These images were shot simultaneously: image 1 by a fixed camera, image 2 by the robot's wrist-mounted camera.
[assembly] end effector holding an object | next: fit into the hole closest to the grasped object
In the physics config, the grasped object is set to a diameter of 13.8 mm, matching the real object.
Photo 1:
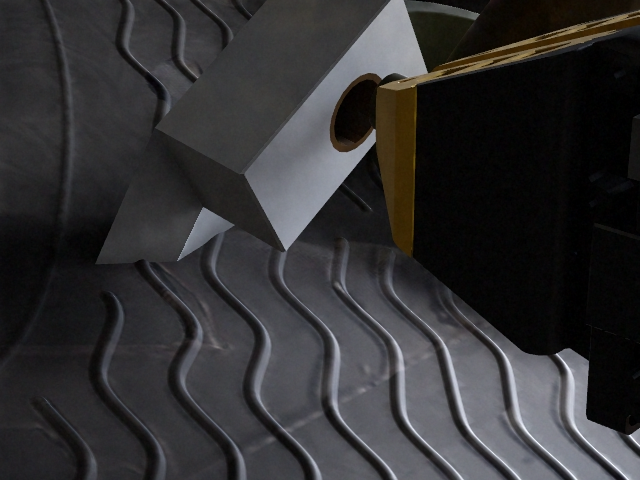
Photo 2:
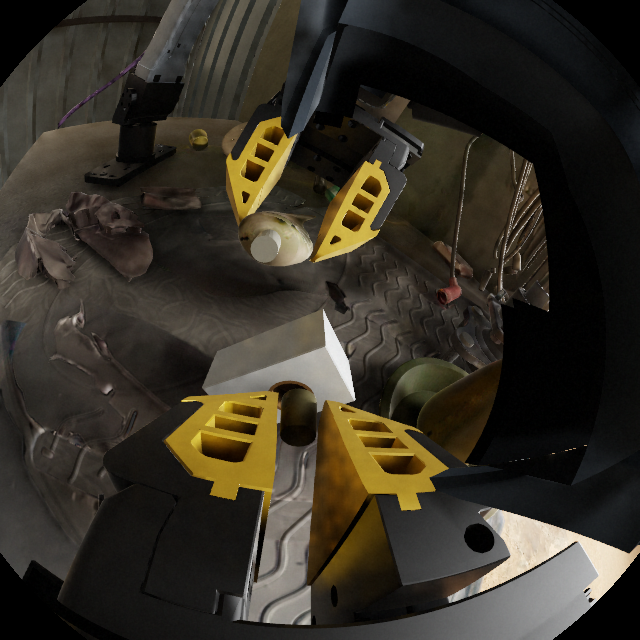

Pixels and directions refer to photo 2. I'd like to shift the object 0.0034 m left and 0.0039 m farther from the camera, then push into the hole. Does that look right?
Not yet. Tilt the object's rear end 5.4 degrees farther from the camera, pivoting on its leading end. Then make that move, and slide it straight in.
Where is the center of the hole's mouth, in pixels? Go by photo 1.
(357, 113)
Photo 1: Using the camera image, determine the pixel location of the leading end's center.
(387, 101)
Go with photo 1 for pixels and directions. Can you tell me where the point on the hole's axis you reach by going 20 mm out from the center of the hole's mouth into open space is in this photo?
(426, 147)
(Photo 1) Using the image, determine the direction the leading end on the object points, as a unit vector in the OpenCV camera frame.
[-0.75, -0.34, 0.56]
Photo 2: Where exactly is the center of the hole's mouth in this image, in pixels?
(290, 397)
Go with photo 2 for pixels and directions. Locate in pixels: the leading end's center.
(299, 401)
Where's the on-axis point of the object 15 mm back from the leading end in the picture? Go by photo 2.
(298, 430)
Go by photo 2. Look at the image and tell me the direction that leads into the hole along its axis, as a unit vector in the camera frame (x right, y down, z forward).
[-0.03, -0.52, 0.85]
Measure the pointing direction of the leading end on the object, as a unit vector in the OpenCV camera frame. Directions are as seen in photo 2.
[-0.04, -0.44, 0.90]
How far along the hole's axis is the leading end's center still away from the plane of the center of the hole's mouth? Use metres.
0.0054 m
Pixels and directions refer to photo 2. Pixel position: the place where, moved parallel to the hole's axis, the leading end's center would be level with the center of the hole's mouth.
(299, 391)
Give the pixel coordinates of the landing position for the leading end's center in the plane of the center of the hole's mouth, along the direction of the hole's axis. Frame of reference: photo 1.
(368, 93)
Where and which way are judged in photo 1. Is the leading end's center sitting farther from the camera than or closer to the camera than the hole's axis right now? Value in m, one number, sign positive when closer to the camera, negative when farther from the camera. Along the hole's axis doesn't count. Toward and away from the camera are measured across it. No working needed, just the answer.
-0.0005
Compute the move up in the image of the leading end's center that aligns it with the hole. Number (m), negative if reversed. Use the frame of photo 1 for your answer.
-0.0052
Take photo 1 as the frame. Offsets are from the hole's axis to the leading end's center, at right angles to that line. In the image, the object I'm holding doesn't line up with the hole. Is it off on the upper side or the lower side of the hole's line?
upper
